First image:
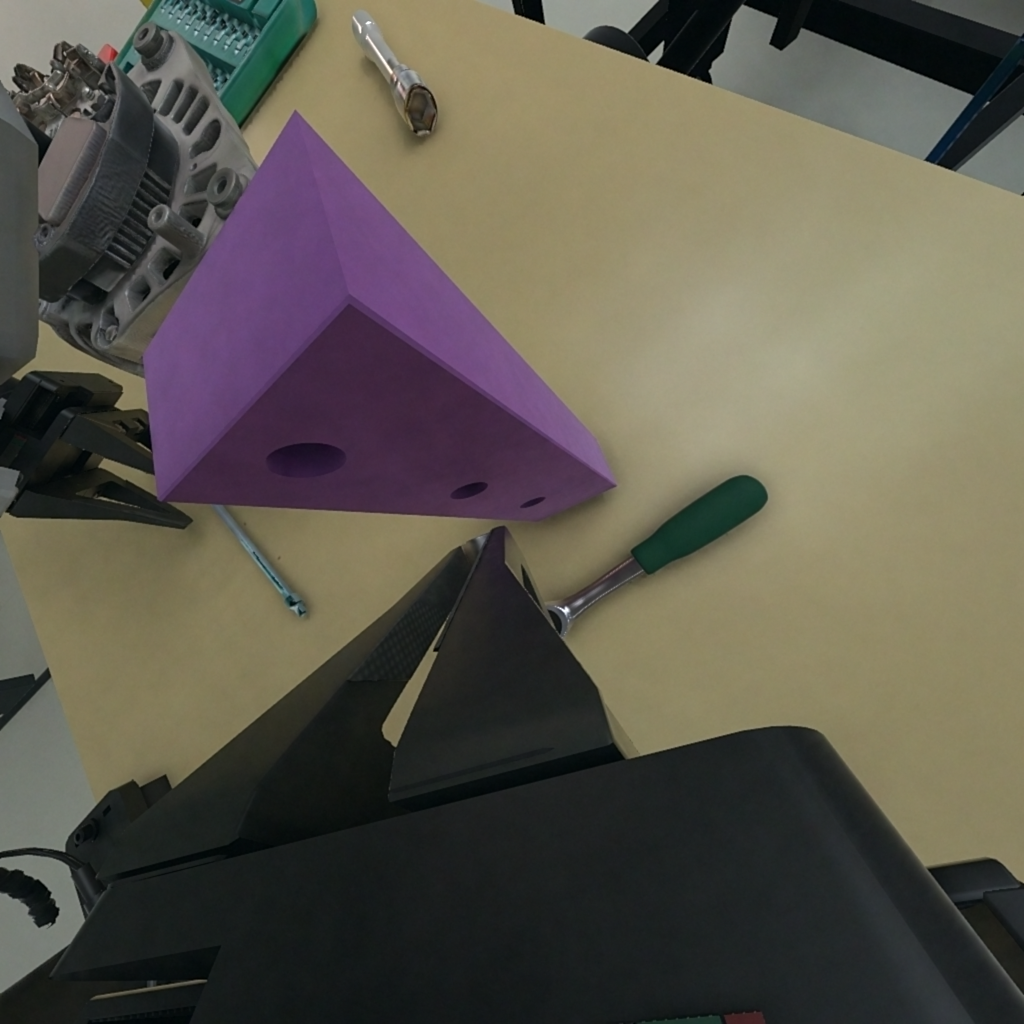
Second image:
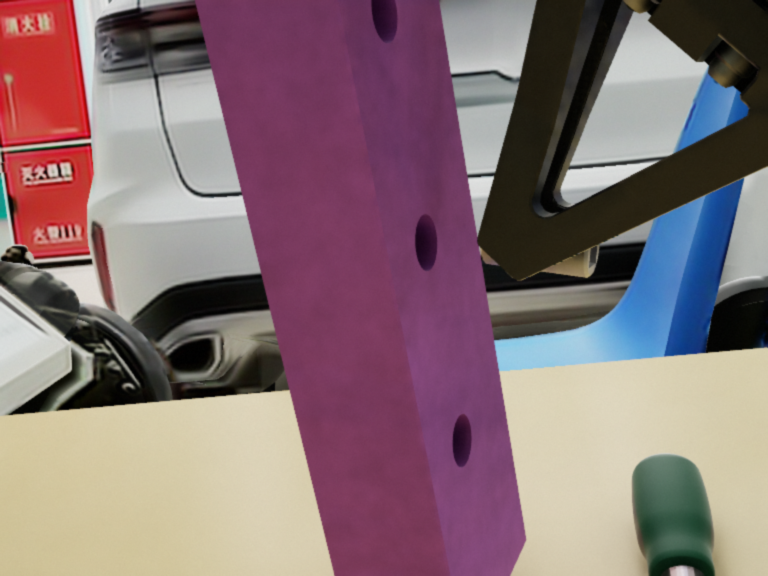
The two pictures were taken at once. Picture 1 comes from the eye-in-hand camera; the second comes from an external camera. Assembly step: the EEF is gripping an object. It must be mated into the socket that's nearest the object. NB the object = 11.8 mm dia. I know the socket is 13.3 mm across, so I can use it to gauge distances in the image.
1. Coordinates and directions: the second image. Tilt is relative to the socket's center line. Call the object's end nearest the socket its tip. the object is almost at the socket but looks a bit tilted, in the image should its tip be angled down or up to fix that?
its tip should be angled down.
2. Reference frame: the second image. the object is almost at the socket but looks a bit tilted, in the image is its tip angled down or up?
its tip is angled up.
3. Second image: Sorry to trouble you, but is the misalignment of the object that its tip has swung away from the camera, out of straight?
No
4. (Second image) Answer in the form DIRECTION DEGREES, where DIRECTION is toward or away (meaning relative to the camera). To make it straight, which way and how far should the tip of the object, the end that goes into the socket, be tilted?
away 2
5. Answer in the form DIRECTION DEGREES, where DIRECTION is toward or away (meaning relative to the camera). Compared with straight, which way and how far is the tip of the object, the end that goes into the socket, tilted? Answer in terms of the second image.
toward 2
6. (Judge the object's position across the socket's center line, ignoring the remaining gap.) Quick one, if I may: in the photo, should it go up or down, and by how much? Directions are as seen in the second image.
Down, 0.7 mm
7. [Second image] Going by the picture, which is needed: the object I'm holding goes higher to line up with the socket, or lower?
lower
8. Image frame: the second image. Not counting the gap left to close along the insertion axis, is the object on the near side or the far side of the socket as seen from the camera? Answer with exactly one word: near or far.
near
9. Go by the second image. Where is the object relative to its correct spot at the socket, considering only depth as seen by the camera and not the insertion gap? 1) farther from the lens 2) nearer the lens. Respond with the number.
2
